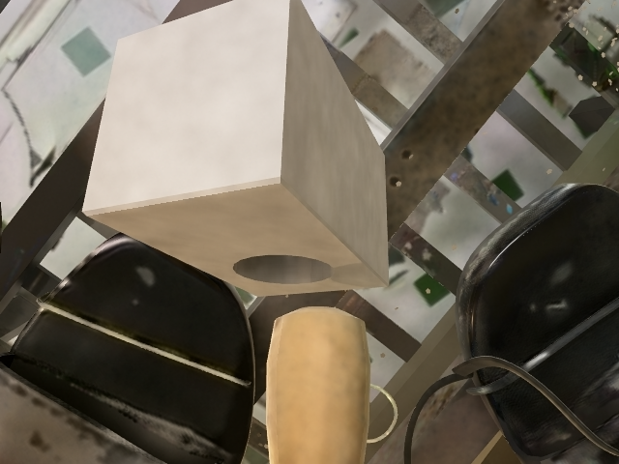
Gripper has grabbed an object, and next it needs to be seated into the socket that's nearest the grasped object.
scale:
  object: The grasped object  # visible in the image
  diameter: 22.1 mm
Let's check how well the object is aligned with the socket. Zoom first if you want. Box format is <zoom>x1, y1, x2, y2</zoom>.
<zoom>160, 150, 430, 420</zoom>
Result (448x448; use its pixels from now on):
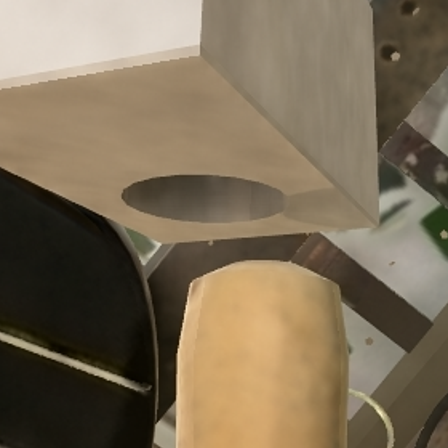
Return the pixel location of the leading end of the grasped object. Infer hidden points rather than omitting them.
(265, 268)
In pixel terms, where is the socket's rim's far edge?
(207, 222)
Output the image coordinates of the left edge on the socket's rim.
(121, 198)
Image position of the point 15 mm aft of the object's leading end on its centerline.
(262, 384)
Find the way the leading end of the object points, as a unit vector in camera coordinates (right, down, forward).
[0.03, -0.93, 0.36]
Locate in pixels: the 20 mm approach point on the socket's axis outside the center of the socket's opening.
(199, 344)
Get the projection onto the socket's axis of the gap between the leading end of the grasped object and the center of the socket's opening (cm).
1.00 cm
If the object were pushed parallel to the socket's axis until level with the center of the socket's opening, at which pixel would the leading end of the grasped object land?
(266, 196)
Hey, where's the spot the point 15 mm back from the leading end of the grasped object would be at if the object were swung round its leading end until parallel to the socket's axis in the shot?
(263, 384)
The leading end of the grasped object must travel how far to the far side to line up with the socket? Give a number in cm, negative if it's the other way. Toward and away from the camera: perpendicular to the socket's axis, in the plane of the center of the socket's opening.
+0.30
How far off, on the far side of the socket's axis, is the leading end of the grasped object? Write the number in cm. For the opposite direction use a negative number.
-0.30
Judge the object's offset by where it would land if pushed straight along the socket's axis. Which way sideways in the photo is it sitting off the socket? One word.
right
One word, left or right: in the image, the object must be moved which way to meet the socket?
left
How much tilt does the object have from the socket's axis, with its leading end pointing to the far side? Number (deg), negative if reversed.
0
